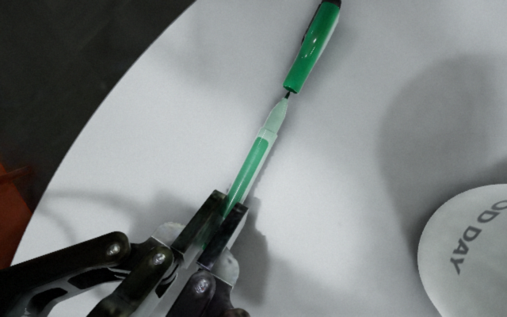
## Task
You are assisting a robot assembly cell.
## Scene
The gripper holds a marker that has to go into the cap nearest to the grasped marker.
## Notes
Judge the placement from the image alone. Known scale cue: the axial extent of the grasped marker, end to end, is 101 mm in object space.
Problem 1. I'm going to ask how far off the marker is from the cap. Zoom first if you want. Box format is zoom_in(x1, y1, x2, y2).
zoom_in(240, 70, 340, 170)
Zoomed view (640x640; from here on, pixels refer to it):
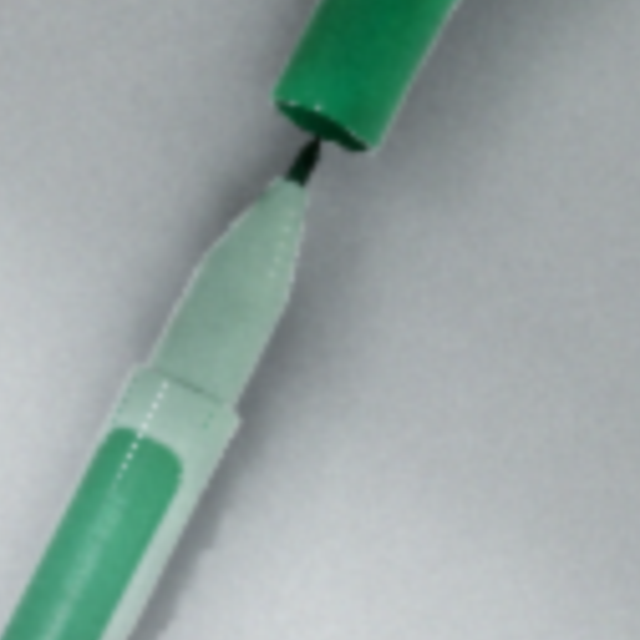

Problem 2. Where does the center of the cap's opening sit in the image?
[321, 127]

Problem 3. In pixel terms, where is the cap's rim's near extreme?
[325, 118]

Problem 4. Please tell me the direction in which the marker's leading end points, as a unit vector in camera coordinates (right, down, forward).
[0.45, -0.89, -0.06]

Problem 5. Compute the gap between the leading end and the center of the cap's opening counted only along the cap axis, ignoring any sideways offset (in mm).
0.3

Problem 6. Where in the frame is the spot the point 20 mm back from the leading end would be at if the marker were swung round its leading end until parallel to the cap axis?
[213, 341]

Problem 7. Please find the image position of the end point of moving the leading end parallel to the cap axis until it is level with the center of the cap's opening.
[322, 129]

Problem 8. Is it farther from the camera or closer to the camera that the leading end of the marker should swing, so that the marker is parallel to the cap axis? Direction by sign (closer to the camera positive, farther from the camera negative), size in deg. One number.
3

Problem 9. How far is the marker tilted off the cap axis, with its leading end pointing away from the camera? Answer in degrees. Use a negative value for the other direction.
3

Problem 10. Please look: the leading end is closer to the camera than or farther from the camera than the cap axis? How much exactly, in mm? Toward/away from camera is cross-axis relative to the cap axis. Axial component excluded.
Unclear from this view: probably between 1.0 mm closer and 9.0 mm farther. I'd look again from closer, or from another side.

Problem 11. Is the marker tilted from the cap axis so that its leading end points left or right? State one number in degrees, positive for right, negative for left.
0
